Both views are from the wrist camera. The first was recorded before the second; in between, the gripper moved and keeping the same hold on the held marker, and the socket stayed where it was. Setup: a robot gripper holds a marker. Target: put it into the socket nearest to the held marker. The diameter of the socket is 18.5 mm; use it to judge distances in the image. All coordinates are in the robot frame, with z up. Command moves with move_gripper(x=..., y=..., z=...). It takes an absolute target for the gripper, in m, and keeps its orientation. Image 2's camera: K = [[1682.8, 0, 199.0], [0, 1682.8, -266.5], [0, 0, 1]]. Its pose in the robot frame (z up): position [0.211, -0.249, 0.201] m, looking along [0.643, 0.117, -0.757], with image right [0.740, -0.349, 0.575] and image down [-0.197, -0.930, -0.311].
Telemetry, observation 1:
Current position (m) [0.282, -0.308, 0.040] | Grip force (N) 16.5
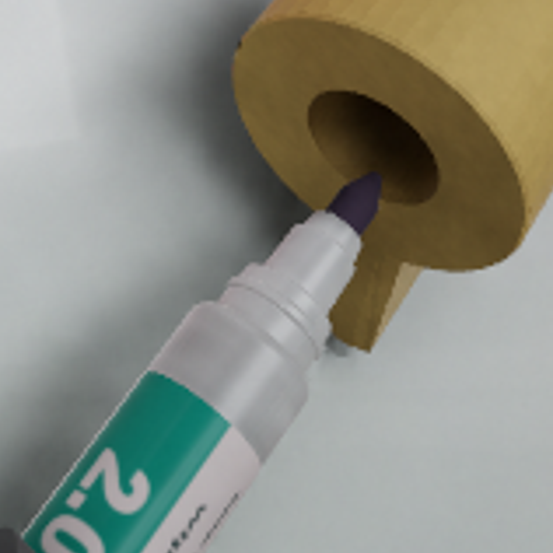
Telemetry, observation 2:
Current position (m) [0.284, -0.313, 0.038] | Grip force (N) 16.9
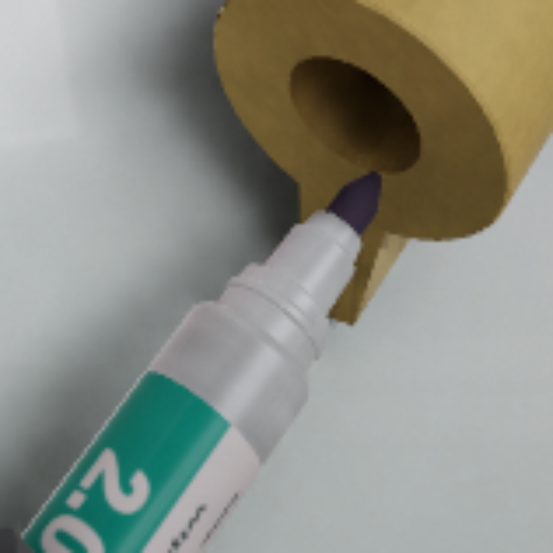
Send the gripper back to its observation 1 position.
move_gripper(x=0.282, y=-0.308, z=0.040)
